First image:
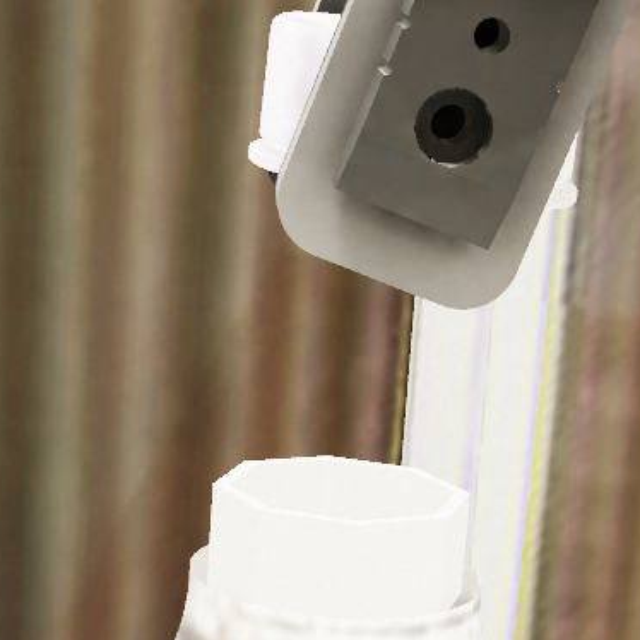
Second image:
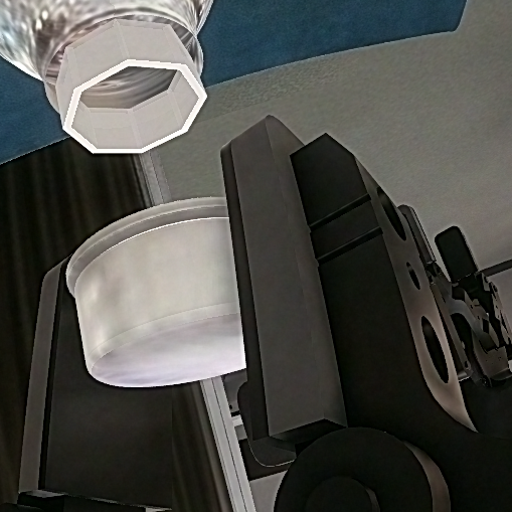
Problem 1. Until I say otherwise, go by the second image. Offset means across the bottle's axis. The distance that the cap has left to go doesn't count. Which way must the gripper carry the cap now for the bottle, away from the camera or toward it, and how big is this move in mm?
Away from the camera, 5.2 mm.
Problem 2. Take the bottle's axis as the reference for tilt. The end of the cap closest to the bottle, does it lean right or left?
It leans right.
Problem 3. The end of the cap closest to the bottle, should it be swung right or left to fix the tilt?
It should be swung left.
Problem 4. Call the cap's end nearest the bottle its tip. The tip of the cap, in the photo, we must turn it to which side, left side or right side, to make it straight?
left
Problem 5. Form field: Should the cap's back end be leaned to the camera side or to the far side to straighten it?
The back end should be leaned 2° to the far side.
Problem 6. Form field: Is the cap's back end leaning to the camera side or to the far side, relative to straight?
The back end leans 2° to the camera side.
